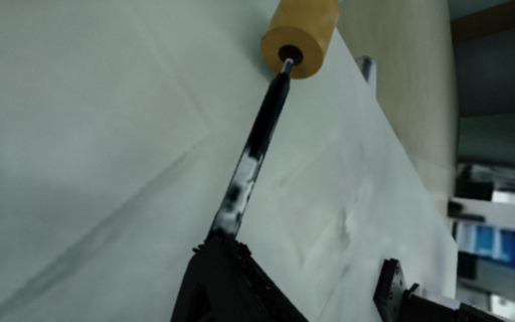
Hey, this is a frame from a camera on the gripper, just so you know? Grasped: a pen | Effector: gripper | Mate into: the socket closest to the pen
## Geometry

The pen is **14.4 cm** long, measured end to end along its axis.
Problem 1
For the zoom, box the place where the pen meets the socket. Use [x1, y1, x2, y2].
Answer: [230, 30, 340, 140]
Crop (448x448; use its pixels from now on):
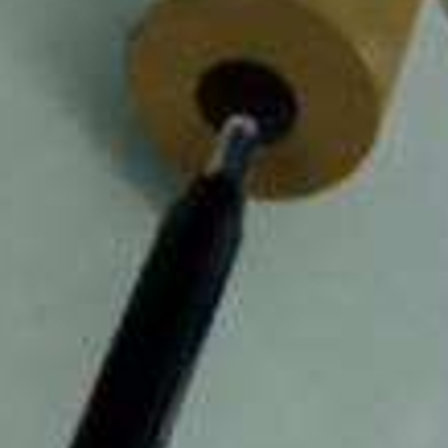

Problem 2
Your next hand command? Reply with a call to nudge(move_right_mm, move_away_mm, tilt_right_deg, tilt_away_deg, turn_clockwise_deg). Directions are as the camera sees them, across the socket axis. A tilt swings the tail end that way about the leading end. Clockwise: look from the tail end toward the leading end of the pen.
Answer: nudge(-0.6, 1.7, -1, 1, 0)

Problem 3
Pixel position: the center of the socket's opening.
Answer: (246, 105)

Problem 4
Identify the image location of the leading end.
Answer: (241, 129)

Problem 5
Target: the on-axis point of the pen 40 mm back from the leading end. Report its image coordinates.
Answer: (142, 385)

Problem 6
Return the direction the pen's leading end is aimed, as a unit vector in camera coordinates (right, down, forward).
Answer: [0.33, -0.89, 0.32]

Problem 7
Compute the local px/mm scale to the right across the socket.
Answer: 7.5

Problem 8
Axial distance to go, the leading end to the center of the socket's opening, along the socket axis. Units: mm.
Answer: 5.7 mm

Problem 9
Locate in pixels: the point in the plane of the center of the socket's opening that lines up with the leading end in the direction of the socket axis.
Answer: (254, 97)
